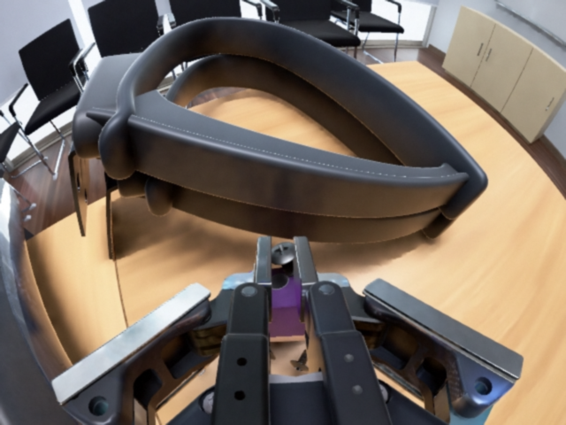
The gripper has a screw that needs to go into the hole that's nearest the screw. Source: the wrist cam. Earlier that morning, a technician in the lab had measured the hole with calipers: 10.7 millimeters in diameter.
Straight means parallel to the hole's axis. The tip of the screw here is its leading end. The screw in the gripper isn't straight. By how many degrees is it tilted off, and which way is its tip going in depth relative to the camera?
5.0°, tip away from the camera

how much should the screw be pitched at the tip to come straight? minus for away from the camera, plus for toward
+5.0°

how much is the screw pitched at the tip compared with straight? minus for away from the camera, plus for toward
-5.0°

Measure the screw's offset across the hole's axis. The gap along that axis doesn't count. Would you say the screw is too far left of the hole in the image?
No

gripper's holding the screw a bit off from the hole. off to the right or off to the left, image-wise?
to the right
